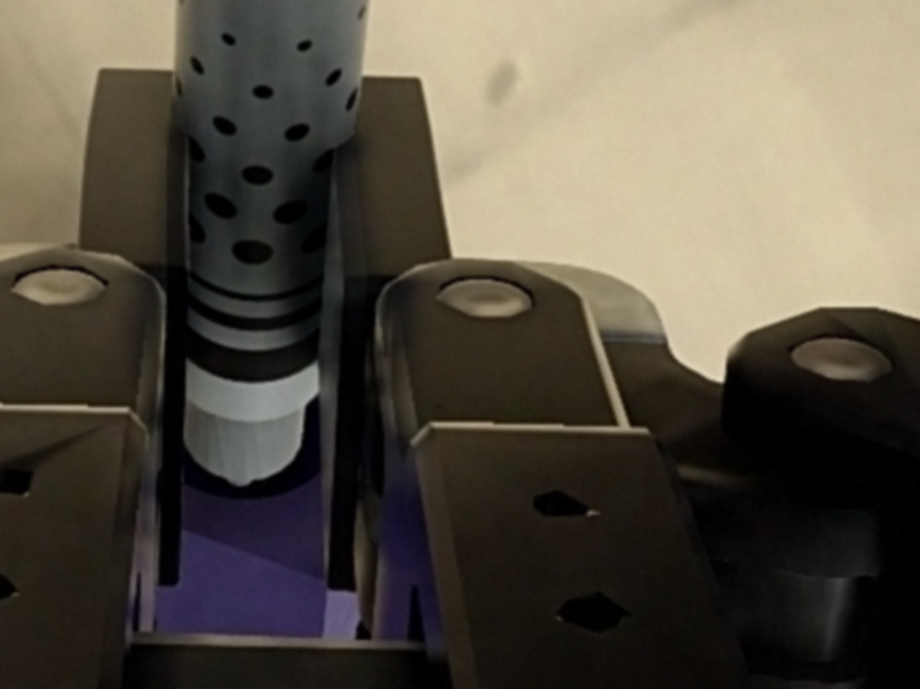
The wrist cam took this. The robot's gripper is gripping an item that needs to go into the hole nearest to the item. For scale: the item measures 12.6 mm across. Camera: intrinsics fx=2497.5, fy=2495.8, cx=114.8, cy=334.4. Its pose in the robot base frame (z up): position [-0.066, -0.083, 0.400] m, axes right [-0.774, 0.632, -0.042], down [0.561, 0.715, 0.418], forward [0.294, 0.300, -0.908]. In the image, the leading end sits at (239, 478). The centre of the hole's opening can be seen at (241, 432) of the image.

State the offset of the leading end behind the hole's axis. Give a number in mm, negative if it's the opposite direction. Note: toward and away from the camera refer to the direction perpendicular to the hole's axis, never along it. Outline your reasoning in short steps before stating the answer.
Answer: Leading end at (239, 478), hole at (241, 432)
Gap along the axis ≈ 2.3 mm
Pushed straight in, it lands at (238, 497)
Its miss has a component of 65.5 px toward the viewer
Scale that way ≈ 8.46 px/mm
Offset = 65.5 / 8.46 = 7.7 mm
Answer: -7.7
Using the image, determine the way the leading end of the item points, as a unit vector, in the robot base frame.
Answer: [0.57, 0.68, -0.46]
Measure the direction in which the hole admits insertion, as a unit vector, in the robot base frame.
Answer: [0.62, 0.72, -0.30]
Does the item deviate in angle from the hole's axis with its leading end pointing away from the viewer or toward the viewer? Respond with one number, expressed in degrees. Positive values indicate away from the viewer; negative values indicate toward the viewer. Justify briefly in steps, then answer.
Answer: If it were straight, the item would be seen about 45° from end-on
It's seen about 34° from end-on
Its rear end leans 45 - 34 = 11° toward the viewer, so its leading end points away from the viewer
Answer: 11
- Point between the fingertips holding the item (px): (256, 205)
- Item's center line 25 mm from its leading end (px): (251, 286)
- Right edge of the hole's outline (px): (334, 438)
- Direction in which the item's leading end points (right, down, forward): [0.00, 0.61, 0.79]
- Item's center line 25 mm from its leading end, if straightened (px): (254, 243)
